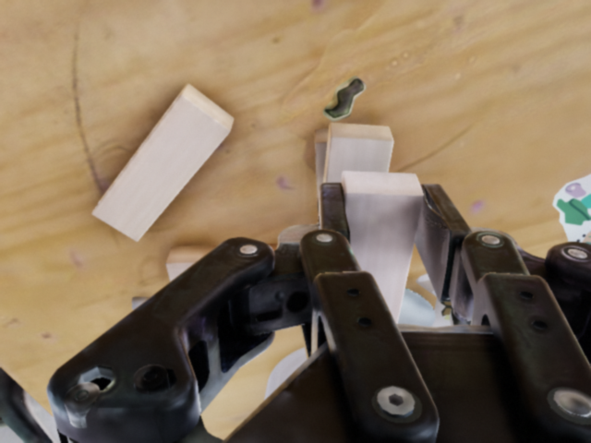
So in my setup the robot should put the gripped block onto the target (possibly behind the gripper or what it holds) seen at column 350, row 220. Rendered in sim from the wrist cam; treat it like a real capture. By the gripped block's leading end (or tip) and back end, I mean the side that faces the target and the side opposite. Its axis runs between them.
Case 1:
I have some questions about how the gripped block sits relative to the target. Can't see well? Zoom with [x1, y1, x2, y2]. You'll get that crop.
[170, 100, 490, 420]
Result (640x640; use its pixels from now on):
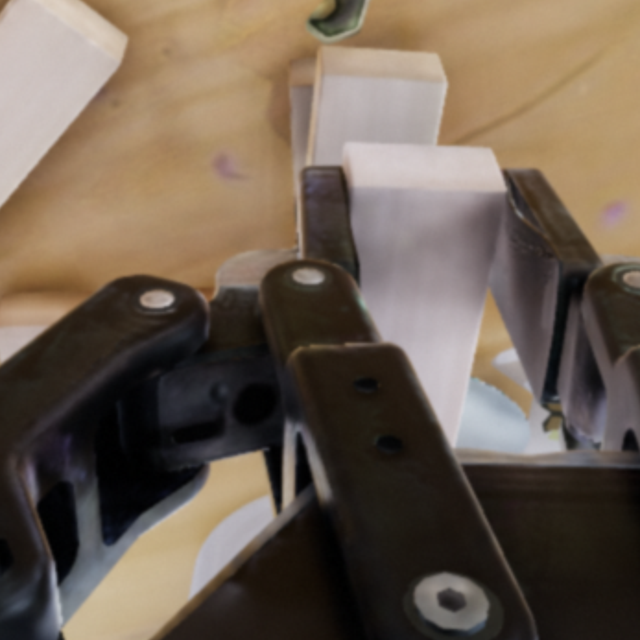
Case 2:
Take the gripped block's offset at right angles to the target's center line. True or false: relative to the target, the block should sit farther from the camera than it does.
True
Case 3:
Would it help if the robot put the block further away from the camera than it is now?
Yes
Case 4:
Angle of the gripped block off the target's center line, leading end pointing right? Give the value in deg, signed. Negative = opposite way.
-1
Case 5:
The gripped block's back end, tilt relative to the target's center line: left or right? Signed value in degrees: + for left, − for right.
-1
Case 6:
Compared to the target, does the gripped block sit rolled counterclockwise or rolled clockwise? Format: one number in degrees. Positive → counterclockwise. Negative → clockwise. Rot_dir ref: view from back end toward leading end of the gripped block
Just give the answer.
1
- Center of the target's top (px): [360, 241]
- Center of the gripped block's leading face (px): [391, 323]
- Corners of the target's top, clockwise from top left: [319, 72], [450, 81], [394, 380], [286, 373]
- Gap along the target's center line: 31 mm
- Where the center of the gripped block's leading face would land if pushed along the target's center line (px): [377, 230]
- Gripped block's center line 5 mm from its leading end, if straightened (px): [394, 340]
